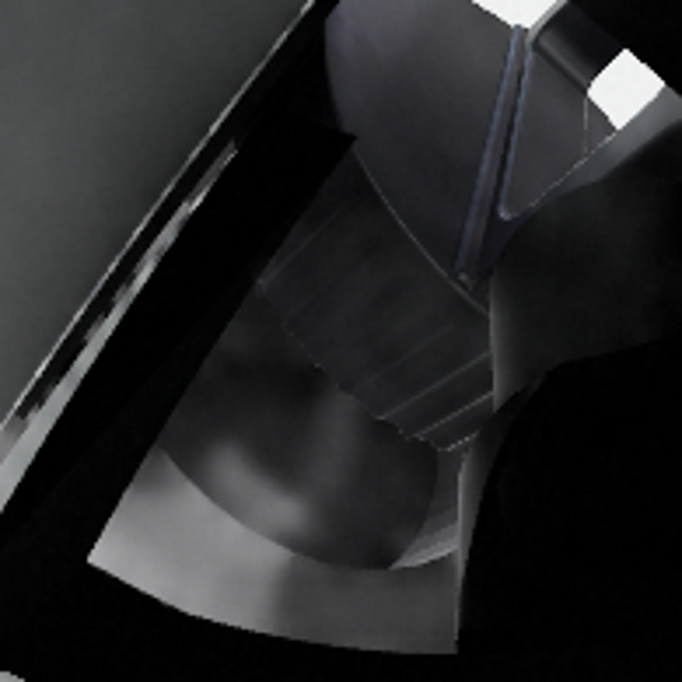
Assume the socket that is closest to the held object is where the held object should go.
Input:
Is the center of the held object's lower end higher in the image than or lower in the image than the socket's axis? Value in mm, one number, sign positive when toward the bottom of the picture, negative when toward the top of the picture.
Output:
-0.3
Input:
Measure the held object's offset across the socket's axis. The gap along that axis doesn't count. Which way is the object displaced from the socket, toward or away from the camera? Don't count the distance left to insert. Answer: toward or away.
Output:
away
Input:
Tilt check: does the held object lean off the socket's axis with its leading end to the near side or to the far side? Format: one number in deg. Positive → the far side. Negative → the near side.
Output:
0.1
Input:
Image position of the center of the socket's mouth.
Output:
[337, 326]
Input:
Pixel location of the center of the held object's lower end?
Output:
[431, 246]
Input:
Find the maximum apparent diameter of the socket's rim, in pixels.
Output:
497 px
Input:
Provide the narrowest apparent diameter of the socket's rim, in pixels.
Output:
348 px
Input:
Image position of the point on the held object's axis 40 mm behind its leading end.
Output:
[632, 70]
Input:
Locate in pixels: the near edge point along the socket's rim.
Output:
[167, 456]
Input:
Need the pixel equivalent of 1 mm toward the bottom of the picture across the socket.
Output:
6.8
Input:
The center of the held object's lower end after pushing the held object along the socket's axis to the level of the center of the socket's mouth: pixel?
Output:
[371, 295]
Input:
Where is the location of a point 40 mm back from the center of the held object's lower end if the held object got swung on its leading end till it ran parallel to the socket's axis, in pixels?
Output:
[634, 73]
